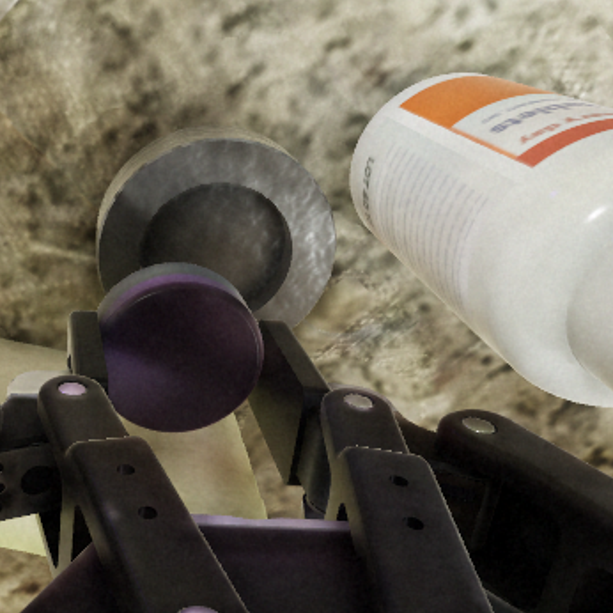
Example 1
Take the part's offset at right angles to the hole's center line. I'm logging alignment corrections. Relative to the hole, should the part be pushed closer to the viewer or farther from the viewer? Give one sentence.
It should be pushed closer to the viewer.
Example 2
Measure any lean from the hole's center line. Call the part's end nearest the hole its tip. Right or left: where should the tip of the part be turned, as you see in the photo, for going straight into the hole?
right
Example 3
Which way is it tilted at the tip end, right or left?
left
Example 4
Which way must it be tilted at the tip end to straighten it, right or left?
right
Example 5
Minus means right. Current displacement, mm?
17 mm
